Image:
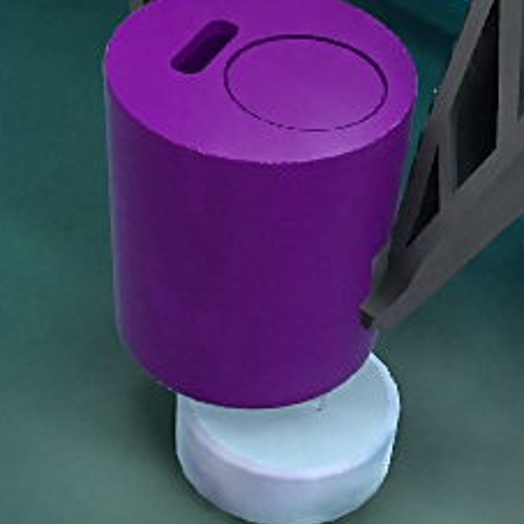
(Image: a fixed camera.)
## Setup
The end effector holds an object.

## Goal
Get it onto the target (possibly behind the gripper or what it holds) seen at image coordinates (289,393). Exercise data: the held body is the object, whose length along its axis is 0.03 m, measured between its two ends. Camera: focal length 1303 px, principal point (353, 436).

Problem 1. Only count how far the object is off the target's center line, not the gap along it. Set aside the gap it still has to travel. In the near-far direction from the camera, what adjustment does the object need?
Move it nearer the camera.

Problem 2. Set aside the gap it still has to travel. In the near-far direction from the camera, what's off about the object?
It's too far from the camera.

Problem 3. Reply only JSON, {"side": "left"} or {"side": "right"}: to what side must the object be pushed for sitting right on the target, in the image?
{"side": "right"}
